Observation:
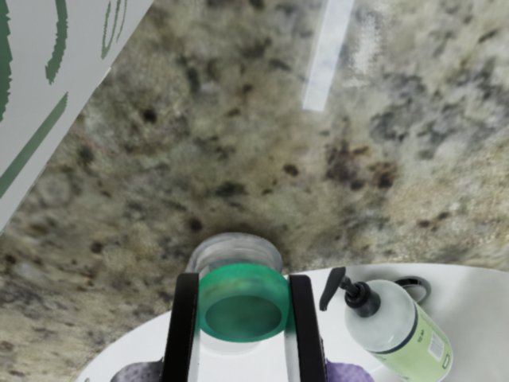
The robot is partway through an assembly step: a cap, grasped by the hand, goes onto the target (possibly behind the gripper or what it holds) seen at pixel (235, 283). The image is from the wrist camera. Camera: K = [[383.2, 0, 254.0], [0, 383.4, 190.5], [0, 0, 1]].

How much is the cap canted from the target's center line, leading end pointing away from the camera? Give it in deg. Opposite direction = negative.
-0.2

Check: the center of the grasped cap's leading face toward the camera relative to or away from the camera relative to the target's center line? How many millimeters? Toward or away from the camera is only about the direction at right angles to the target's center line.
Away, 1.8 mm

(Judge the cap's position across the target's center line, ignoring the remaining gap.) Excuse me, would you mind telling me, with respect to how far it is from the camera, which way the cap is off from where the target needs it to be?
Too far from the camera

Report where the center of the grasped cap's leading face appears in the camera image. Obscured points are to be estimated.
(243, 293)

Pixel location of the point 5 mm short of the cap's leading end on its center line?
(243, 306)

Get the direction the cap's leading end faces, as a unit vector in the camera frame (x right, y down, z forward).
[-0.03, -0.64, 0.77]

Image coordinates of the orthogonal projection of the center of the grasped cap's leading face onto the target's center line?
(235, 289)

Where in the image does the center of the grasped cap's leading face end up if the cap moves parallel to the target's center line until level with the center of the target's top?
(243, 286)
